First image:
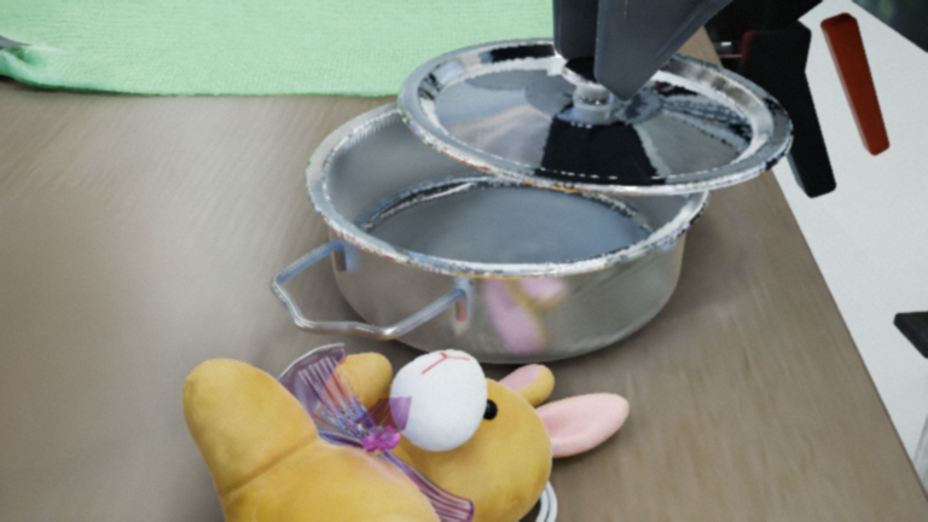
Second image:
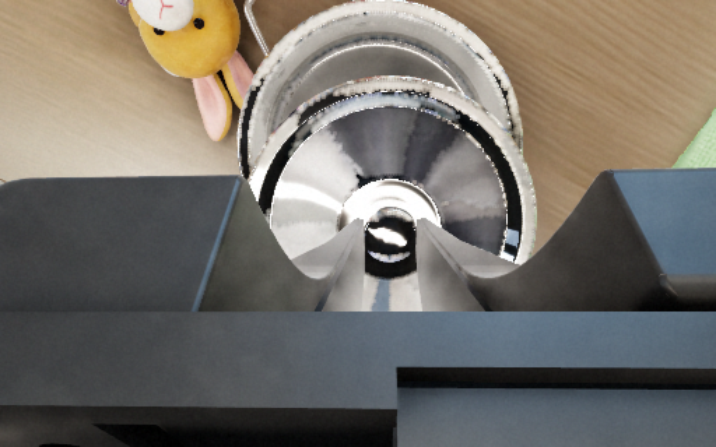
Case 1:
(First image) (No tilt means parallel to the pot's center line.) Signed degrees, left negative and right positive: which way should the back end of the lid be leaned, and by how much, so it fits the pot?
-3°

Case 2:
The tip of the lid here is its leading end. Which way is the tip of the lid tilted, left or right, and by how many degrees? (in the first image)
Left, 3 degrees

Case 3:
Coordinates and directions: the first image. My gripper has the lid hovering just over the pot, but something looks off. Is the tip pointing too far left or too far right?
Too far left.

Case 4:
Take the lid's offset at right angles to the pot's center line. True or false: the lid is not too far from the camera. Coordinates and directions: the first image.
False

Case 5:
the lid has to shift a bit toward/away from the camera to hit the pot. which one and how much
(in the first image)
toward, 15.0 mm

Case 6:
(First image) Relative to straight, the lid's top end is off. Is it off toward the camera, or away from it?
away

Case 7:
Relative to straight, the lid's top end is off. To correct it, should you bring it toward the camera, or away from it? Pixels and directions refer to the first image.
toward

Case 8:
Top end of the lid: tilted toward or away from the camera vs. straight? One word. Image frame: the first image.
away

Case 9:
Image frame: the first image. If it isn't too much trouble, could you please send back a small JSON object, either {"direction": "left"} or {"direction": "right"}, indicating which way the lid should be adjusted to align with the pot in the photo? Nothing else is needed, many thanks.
{"direction": "left"}

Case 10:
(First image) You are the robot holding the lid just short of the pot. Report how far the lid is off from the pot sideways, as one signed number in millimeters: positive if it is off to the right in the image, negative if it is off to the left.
+20.6 mm

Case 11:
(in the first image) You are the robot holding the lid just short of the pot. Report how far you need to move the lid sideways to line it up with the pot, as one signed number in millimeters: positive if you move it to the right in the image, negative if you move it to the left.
-20.6 mm
